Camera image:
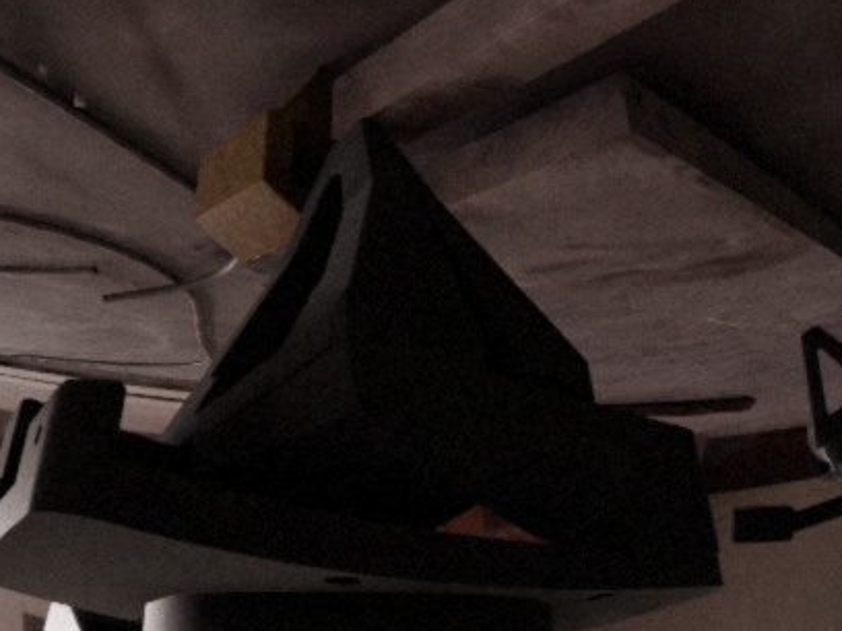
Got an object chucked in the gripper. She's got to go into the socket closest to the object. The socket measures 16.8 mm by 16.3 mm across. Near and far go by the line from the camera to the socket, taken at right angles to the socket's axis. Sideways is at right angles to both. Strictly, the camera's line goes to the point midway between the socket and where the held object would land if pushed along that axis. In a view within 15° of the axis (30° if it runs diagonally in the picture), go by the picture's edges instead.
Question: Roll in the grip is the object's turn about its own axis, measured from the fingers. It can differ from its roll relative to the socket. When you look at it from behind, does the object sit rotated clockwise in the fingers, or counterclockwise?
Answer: counterclockwise

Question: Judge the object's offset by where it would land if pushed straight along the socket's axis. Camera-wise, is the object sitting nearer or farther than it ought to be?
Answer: farther

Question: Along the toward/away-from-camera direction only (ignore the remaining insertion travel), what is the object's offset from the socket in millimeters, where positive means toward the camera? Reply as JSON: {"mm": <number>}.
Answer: {"mm": -5.8}

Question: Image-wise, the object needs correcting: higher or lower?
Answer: Lower

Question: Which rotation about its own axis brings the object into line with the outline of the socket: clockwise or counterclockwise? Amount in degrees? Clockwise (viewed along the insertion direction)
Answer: clockwise, 0.3 deg
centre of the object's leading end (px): (358, 119)
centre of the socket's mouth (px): (320, 161)
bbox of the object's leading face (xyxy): [330, 80, 384, 157]
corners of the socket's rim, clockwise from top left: (293, 121), (348, 141), (346, 199), (289, 182)
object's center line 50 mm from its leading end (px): (516, 25)
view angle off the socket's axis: 40.9 deg
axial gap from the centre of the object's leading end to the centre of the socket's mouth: 13.0 mm
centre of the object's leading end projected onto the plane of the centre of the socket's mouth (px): (327, 137)
